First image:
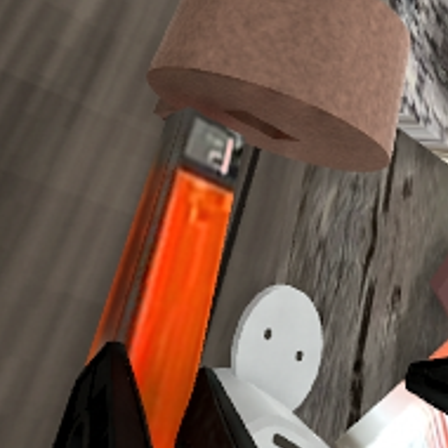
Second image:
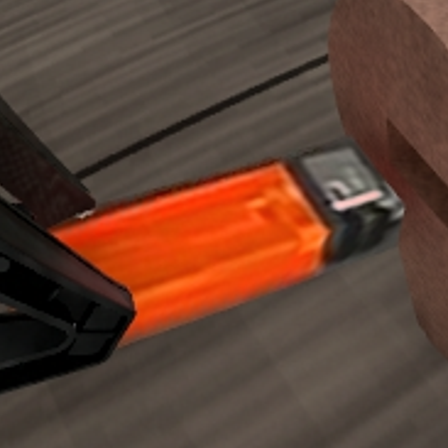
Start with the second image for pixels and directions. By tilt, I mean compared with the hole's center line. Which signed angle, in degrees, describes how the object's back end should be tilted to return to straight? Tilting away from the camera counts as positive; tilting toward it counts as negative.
+10°
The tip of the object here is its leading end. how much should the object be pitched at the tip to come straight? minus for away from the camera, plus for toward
+10°
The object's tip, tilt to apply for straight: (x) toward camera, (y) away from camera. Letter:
x
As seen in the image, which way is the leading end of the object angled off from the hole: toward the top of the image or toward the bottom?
bottom
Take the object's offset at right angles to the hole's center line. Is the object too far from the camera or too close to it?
Too far from the camera, by 15.9 mm.
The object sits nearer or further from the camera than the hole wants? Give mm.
Further, 15.9 mm.
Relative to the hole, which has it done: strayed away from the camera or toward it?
away
